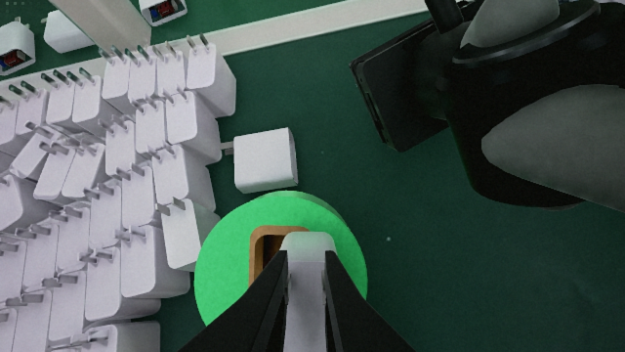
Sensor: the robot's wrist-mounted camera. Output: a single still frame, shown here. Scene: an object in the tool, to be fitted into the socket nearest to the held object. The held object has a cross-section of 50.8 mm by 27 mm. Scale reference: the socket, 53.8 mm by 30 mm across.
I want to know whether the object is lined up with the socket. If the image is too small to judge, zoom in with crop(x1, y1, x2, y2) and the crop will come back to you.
crop(190, 152, 390, 352)
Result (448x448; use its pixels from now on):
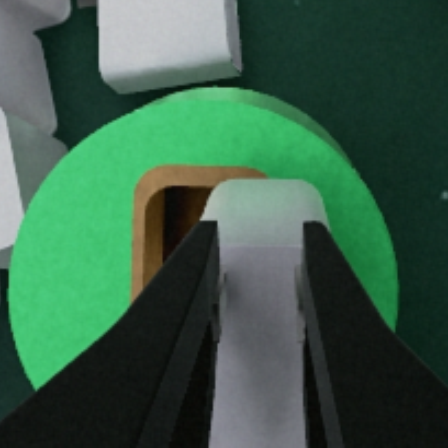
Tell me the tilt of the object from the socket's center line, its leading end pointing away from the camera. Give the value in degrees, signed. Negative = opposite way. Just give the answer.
-2
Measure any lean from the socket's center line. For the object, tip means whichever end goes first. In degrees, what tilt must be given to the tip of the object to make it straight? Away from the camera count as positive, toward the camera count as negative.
+2°
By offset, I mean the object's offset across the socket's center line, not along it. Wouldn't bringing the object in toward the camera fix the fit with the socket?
No
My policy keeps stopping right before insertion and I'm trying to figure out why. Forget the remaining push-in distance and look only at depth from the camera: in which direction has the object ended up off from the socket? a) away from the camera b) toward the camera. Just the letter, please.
b
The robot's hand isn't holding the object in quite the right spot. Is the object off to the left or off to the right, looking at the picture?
It's off to the right.
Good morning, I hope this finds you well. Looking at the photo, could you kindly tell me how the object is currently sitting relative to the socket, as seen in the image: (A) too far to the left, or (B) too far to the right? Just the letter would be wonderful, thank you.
B
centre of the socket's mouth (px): [203, 294]
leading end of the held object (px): [265, 284]
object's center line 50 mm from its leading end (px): [260, 392]
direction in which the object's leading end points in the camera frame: [0.00, -0.04, 1.00]
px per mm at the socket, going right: 4.0
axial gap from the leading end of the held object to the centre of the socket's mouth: 9 mm
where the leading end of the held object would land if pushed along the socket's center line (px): [265, 273]
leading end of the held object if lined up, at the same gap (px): [199, 307]
